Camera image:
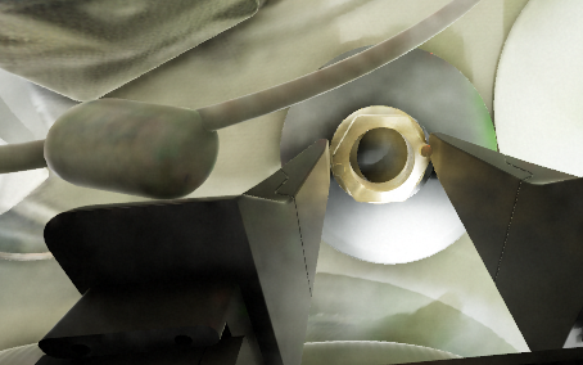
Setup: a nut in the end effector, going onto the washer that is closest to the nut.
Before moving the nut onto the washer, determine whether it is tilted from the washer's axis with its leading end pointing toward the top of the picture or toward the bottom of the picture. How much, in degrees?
10° up
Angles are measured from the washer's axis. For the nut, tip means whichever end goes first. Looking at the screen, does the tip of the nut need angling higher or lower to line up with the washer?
Lower
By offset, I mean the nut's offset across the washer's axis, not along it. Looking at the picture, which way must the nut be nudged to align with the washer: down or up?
Down
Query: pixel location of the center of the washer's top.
(390, 155)
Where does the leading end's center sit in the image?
(378, 153)
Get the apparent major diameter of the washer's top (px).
92
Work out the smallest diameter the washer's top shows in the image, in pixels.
89
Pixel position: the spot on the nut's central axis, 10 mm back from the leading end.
(381, 159)
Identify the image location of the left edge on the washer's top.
(344, 155)
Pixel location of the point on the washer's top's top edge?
(389, 110)
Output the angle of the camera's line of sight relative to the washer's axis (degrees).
11
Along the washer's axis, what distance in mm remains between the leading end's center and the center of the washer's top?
Can't tell exactly from nearly end-on: probably 0 to 10 mm. A side view would settle it.
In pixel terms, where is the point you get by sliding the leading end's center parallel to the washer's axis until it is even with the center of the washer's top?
(376, 153)
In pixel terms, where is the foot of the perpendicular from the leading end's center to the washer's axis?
(391, 156)
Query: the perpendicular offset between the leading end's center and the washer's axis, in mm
6.7
